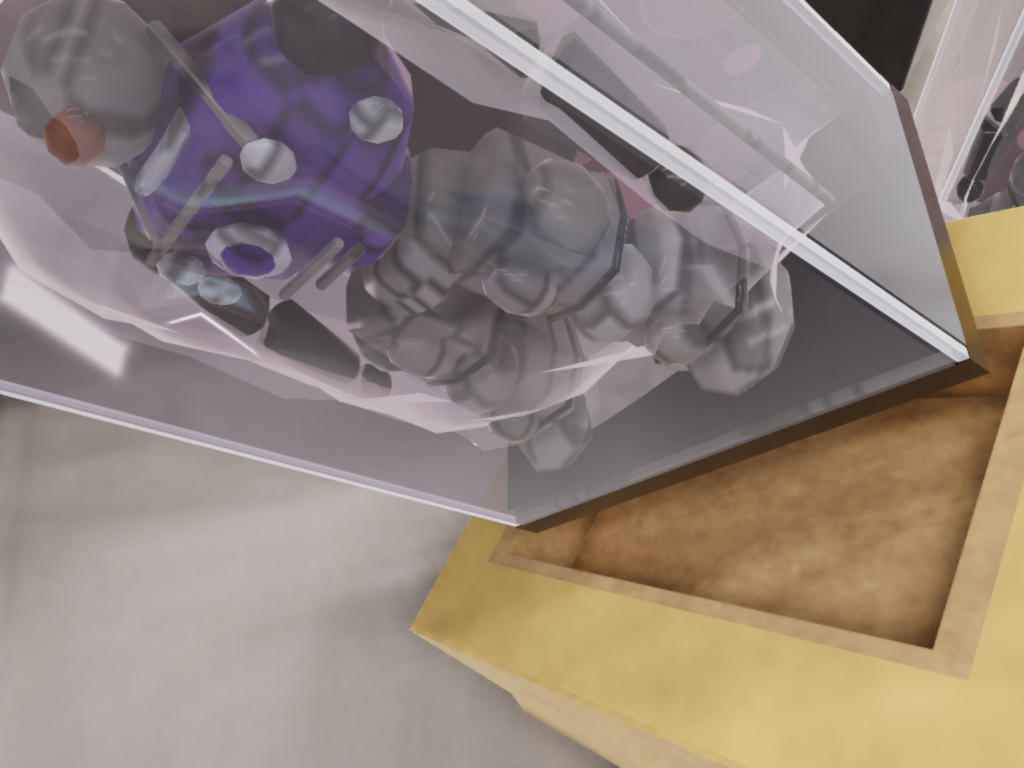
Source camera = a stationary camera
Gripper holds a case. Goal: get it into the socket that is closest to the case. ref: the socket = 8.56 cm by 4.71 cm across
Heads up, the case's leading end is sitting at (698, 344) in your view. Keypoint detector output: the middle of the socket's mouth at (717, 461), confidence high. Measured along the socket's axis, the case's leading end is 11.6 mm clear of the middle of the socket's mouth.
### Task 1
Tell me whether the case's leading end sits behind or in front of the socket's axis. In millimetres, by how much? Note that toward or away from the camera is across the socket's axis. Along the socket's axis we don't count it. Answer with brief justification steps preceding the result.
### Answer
Leading end at (698, 344), socket at (717, 461)
Gap along the axis ≈ 11.6 mm
Pushed straight in, it lands at (736, 384)
Its miss has a component of 43.7 px away from the viewer
Scale that way ≈ 3.73 px/mm
Offset = 43.7 / 3.73 = 11.7 mm
So: 11.7 mm behind
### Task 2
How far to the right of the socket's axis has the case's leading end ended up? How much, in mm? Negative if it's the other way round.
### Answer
+11.4
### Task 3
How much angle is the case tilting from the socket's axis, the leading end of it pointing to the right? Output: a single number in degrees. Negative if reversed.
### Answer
+14
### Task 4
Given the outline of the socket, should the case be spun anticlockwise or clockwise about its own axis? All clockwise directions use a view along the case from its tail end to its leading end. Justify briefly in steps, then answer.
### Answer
Across its leading end, its midline runs from (685, 235) to (713, 470)
Matched to the socket, that would run from (721, 220) to (673, 476)
So it's rolled about 20° anticlockwise
So: clockwise
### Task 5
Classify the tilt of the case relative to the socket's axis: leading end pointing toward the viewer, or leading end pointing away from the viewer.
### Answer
away
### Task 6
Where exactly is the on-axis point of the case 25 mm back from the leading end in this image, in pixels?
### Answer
(593, 291)
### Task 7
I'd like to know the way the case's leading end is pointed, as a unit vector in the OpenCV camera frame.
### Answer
[0.77, 0.29, 0.57]
